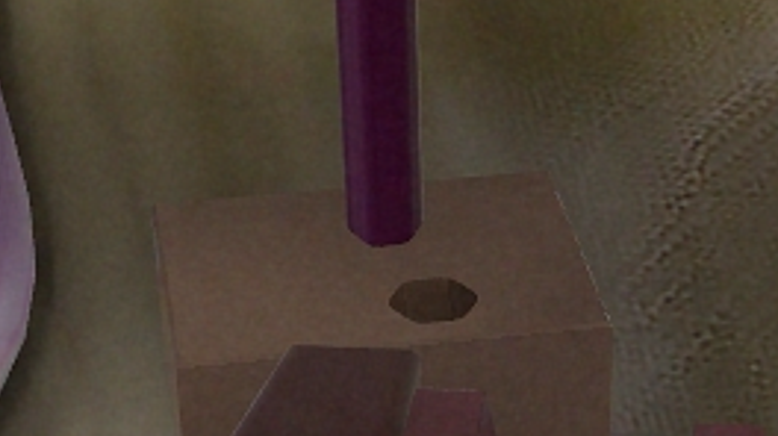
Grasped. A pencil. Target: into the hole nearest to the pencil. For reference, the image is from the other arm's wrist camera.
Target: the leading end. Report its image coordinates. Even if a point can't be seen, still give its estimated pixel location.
(385, 226)
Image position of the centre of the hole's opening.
(433, 300)
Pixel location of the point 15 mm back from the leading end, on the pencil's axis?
(380, 113)
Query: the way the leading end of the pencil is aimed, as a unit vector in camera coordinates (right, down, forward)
[-0.02, 0.72, 0.69]
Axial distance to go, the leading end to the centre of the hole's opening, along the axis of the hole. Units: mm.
13.7 mm
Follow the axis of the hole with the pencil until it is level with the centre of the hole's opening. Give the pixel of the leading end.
(388, 334)
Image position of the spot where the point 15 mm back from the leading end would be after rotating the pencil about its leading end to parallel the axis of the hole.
(381, 101)
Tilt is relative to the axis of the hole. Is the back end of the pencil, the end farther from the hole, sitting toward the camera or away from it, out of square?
Toward the camera
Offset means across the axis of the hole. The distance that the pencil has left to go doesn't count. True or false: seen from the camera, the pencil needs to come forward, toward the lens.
False
